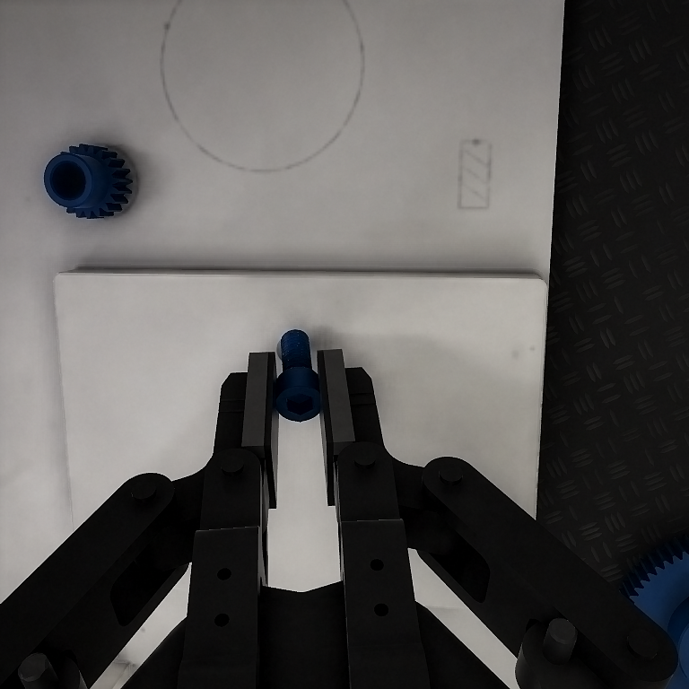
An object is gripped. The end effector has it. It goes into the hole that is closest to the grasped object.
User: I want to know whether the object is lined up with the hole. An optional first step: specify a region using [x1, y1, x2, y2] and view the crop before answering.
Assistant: [220, 280, 350, 410]
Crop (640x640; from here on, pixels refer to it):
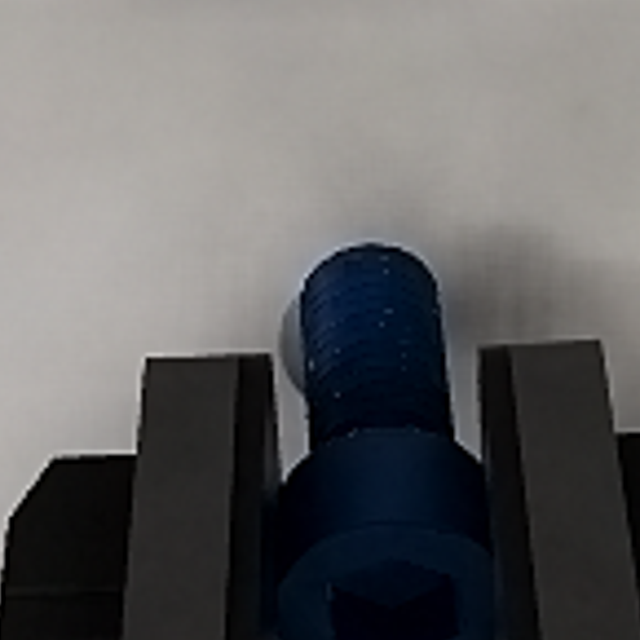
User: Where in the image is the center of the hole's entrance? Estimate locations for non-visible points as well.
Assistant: (352, 344)
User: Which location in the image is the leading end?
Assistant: (368, 294)
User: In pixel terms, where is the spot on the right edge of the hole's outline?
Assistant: (424, 346)
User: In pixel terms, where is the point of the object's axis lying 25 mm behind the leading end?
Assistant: (389, 567)
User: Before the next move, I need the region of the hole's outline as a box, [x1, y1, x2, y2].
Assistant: [281, 272, 423, 415]
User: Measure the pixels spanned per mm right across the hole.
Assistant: 15.9
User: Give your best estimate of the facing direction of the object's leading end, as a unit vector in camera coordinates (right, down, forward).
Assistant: [-0.10, -0.60, 0.80]
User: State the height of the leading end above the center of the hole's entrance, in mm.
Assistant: 6.6 mm
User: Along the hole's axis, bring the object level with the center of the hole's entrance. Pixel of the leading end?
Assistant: (388, 274)
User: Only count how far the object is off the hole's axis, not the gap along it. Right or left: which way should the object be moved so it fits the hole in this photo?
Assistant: left
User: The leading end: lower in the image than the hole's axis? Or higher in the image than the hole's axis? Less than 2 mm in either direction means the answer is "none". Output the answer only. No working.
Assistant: higher
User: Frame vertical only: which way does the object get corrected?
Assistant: Toward the bottom
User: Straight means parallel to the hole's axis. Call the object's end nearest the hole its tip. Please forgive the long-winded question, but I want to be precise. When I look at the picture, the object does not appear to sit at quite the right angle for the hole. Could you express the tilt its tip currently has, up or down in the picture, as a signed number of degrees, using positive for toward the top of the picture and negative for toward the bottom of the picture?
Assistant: +26°
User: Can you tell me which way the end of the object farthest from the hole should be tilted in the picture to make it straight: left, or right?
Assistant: Left
